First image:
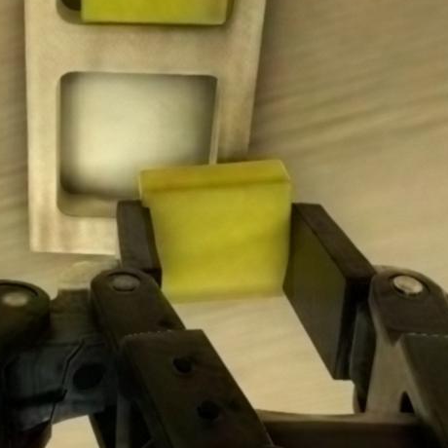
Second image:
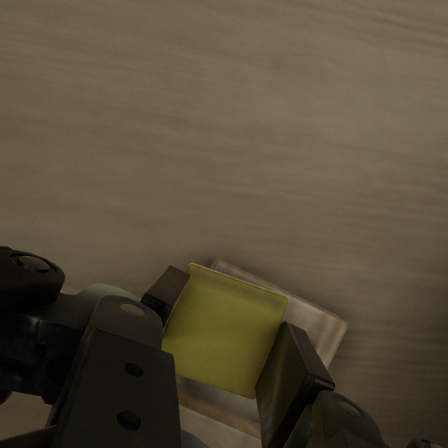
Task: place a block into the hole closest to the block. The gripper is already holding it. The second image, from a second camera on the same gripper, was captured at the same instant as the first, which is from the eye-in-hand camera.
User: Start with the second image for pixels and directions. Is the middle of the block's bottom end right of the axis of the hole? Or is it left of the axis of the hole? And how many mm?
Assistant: 3.8 mm left
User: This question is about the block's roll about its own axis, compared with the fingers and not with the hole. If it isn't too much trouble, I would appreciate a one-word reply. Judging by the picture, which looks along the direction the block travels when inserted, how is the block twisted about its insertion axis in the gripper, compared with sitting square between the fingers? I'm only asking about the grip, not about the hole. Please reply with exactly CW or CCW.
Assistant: CCW
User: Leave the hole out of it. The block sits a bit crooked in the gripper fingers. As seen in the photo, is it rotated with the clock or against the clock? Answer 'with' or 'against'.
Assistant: against
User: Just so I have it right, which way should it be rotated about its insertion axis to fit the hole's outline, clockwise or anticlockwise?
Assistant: Clockwise
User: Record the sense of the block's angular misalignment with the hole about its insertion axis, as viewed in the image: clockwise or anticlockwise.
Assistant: anticlockwise
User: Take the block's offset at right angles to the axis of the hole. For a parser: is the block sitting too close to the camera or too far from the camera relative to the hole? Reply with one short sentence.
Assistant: It is too close to the camera.
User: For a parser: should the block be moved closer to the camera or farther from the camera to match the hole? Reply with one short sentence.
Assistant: It should be moved farther from the camera.
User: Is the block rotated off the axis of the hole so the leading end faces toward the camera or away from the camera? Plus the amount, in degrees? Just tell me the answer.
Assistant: 5° away
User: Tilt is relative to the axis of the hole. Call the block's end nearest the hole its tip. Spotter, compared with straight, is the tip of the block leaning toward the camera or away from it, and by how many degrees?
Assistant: Away from the camera, 5°
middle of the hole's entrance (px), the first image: [136, 149]
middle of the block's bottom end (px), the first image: [210, 220]
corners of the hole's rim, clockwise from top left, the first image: [55, 70], [225, 75], [211, 221], [56, 215]
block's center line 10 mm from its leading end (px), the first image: [217, 245]
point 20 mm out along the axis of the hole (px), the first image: [138, 188]
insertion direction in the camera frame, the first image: [0.07, -0.40, 0.91]
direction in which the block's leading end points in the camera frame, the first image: [0.02, -0.46, 0.89]
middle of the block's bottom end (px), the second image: [220, 324]
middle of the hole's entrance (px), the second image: [246, 372]
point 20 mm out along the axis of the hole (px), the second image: [255, 398]
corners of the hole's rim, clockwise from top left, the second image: [221, 298], [319, 344], [271, 444], [170, 401]
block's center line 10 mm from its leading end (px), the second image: [222, 331]
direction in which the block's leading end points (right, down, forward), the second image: [-0.11, 0.06, 0.99]
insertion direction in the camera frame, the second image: [-0.12, -0.02, 0.99]
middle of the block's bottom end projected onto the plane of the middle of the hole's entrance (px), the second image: [218, 316]
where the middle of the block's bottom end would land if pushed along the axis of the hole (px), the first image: [206, 200]
